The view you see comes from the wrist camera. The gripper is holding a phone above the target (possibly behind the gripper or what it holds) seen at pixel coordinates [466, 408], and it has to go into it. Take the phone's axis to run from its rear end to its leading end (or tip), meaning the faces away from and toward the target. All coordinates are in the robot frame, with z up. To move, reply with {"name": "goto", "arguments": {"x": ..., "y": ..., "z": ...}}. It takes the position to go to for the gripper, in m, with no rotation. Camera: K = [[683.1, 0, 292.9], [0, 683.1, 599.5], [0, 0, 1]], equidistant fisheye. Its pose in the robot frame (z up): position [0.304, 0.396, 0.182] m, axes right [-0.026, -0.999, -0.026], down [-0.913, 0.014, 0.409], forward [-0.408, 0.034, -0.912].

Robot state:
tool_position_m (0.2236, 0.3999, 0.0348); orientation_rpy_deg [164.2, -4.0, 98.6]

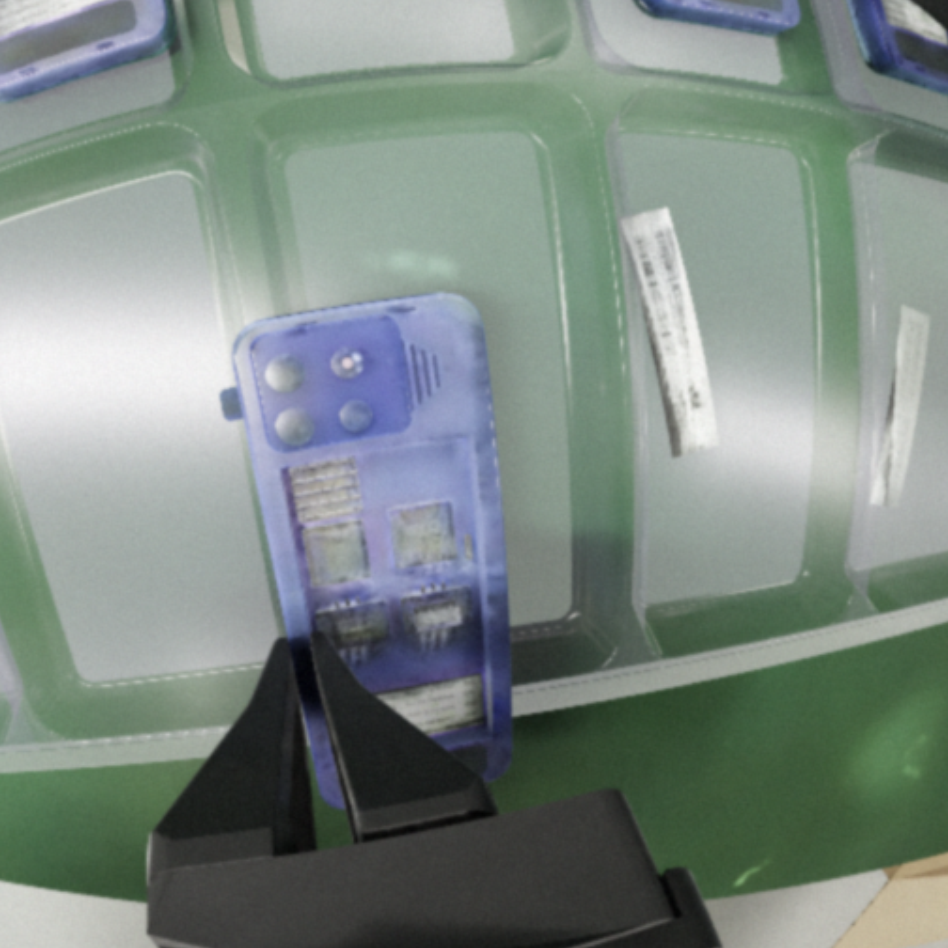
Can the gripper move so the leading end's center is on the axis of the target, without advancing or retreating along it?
{"name": "goto", "arguments": {"x": 0.2636, "y": 0.3790, "z": 0.0348}}
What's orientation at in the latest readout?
[164.2, -4.0, 98.6]
